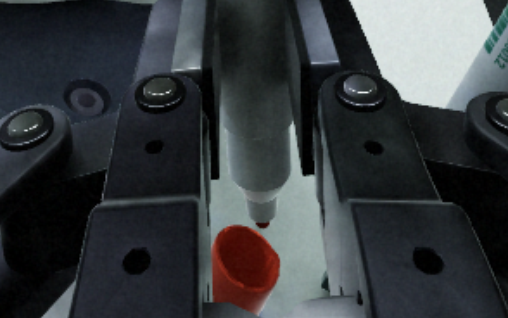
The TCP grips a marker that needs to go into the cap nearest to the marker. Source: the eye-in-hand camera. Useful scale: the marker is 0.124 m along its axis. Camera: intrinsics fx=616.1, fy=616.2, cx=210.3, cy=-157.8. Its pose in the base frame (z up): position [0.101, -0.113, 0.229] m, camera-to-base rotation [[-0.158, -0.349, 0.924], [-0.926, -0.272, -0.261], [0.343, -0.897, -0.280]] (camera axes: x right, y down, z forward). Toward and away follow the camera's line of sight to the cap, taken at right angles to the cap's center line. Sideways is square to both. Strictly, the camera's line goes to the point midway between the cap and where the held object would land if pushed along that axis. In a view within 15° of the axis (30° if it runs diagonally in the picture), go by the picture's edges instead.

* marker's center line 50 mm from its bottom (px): [252, 32]
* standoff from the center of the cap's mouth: 10.2 mm
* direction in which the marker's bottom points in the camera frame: [0.06, 0.97, 0.22]
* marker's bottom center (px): [262, 225]
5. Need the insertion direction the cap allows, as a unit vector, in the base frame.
[0.00, 0.00, -1.00]
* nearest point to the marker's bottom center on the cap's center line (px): [263, 226]
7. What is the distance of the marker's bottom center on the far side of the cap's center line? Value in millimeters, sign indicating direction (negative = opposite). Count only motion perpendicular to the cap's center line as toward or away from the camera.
0.0
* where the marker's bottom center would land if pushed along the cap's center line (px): [247, 256]
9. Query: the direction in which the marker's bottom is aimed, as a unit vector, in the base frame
[-0.14, -0.38, -0.91]
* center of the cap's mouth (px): [247, 256]
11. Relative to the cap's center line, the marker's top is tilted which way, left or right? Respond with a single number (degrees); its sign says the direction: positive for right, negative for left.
-23
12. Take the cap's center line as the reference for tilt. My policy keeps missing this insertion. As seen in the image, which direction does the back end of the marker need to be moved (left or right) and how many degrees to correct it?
Right, 23 degrees
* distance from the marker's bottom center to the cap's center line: 0.1 mm
